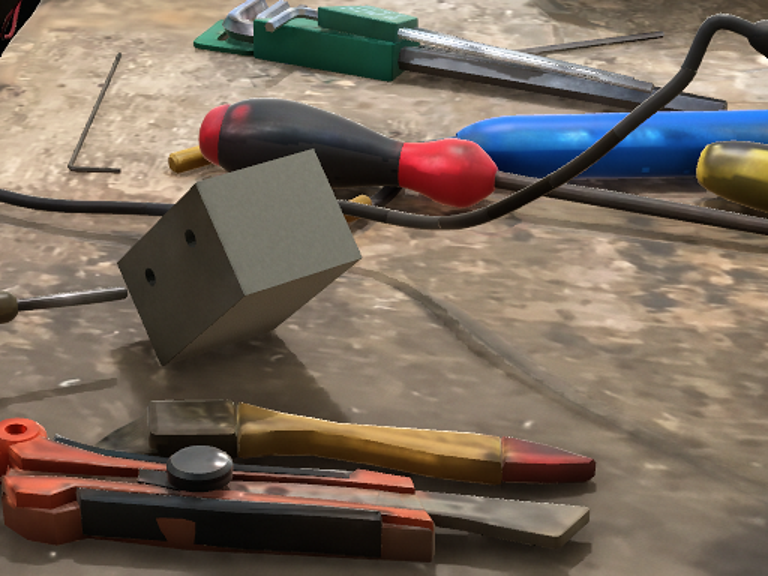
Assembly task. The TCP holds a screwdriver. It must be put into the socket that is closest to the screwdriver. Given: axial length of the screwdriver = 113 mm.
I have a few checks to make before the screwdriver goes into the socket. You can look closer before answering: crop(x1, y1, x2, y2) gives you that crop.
crop(20, 190, 190, 360)
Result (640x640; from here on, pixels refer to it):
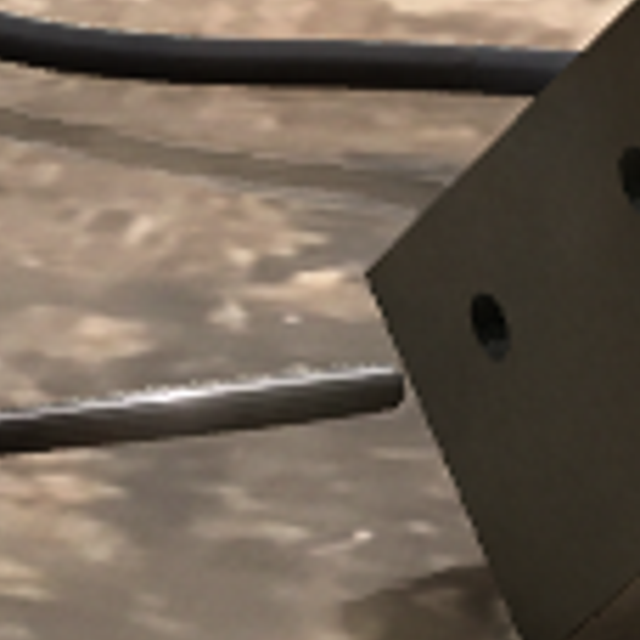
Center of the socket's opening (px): [489, 326]
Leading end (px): [401, 384]
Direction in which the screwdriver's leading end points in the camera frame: [0.91, -0.12, 0.39]
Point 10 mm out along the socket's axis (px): [393, 356]
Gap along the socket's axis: 7.7 mm
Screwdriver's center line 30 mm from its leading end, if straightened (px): [104, 477]
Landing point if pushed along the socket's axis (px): [475, 361]

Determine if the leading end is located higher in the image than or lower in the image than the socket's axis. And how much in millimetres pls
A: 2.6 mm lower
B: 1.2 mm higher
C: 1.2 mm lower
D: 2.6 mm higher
A

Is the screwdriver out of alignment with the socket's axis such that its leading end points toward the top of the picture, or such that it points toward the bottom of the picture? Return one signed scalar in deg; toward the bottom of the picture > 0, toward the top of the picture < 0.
+9.7

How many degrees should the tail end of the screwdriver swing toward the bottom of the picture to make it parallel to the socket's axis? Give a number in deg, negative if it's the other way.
+9.7

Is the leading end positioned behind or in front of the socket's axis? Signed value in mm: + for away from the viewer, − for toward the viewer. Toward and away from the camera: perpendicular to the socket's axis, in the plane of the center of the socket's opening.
+4.8

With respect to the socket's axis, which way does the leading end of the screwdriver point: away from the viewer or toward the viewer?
Toward

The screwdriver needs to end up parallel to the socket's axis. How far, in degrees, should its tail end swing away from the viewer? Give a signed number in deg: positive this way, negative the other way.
-10.2
